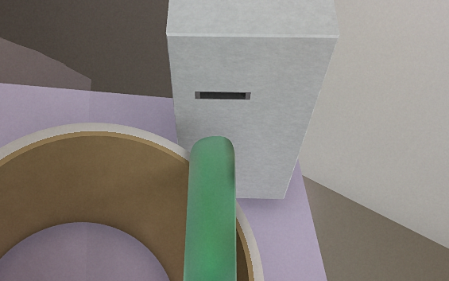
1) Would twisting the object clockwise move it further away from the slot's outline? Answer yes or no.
No
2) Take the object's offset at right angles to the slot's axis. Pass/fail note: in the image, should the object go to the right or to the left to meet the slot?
To the right
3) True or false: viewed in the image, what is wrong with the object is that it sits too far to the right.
False
